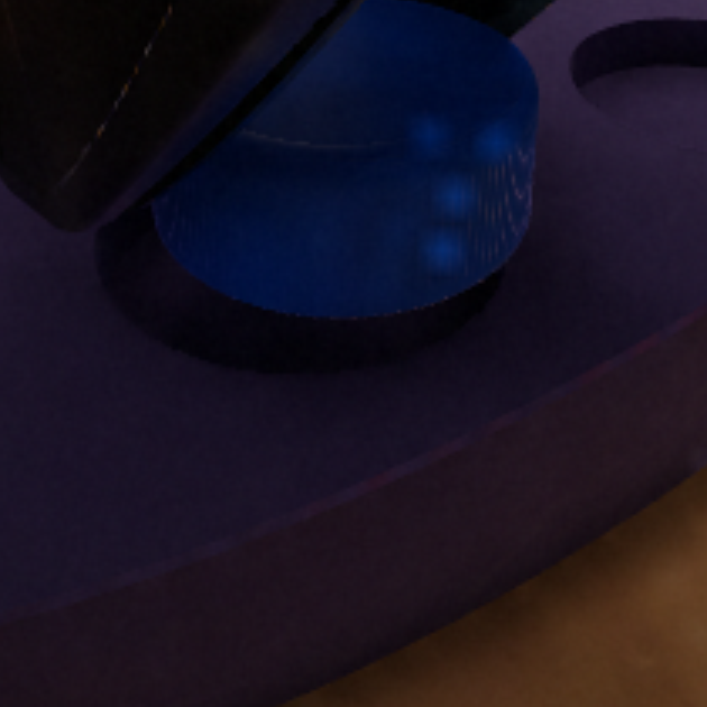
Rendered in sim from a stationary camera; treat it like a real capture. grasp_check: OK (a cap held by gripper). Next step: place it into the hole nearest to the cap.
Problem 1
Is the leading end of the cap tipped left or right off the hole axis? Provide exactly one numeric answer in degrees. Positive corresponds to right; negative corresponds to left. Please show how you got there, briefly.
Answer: Leading end at [342, 194]
10 mm back along its center line: [341, 85]
If it were straight, that would be at [342, 85]
The difference has a component of 1.2 px left
At about 13.17 px/mm, that's 1.2 / 13.17 = 0.1 mm
Its rear end leans asin(0.1 / 10) = 1° that way, so its leading end points right
Final answer: 1

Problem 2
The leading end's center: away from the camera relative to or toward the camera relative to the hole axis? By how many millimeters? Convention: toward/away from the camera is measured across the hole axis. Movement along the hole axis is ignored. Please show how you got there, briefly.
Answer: Leading end at [342, 194], hole at [301, 228]
Gap along the axis ≈ 5.9 mm
Pushed straight in, it lands at [341, 252]
Its miss has a component of 24.4 px toward the camera
Scale that way ≈ 6.92 px/mm
Offset = 24.4 / 6.92 = 3.5 mm
Final answer: Toward, 3.5 mm

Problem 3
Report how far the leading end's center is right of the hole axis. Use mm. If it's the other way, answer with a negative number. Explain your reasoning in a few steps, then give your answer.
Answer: Leading end at [342, 194], hole at [301, 228]
Gap along the axis ≈ 5.9 mm
Pushed straight in, it lands at [341, 252]
Its miss has a component of 39.7 px right
Scale that way ≈ 11.68 px/mm
Offset = 39.7 / 11.68 = 3.4 mm
Final answer: 3.4

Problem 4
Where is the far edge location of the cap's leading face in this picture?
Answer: [338, 105]

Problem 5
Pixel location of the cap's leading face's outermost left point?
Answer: [155, 195]

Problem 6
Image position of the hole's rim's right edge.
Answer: [507, 224]

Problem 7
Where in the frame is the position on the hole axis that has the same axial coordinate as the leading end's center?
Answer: [300, 171]
